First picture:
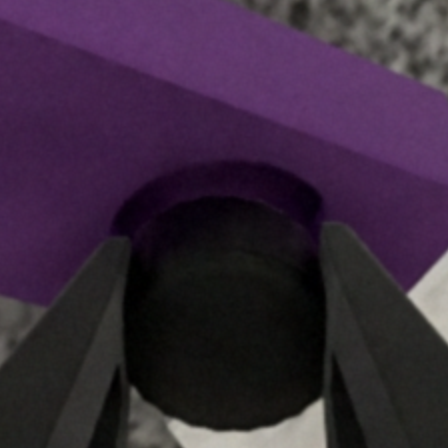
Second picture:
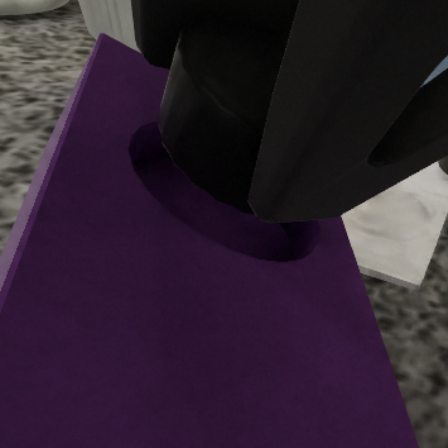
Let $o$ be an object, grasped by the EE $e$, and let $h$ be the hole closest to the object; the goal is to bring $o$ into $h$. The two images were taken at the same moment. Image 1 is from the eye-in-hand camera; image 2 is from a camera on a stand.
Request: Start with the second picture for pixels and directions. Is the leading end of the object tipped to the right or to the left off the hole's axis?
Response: Right
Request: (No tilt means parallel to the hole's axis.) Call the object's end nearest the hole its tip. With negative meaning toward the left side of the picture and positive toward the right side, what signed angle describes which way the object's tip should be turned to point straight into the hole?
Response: -5°
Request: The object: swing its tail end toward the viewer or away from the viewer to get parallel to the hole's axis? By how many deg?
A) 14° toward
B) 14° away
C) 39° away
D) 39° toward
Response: B
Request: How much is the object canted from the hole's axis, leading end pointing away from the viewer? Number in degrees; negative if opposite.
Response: 14
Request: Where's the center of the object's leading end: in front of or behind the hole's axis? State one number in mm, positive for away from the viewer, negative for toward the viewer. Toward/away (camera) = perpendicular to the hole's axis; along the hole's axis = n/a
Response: -1.5
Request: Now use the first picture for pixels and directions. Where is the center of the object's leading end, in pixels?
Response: x=224, y=279
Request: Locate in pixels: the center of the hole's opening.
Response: x=222, y=242
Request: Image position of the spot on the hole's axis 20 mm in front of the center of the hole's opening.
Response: x=238, y=370
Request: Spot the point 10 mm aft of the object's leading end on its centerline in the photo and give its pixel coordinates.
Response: x=225, y=332
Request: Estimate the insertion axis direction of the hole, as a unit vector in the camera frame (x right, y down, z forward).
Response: [-0.10, -0.54, 0.83]
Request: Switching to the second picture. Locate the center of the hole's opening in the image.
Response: x=236, y=188
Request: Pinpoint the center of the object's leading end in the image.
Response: x=255, y=151
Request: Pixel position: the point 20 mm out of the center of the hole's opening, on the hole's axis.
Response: x=306, y=86
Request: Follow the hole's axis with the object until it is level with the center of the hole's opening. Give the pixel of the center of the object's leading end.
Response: x=229, y=189
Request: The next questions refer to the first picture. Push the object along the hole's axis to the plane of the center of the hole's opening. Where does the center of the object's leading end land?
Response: x=218, y=234
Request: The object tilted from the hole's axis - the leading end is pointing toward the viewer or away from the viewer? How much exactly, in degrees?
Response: 14° away
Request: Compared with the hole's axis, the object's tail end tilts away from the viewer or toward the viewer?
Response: Toward
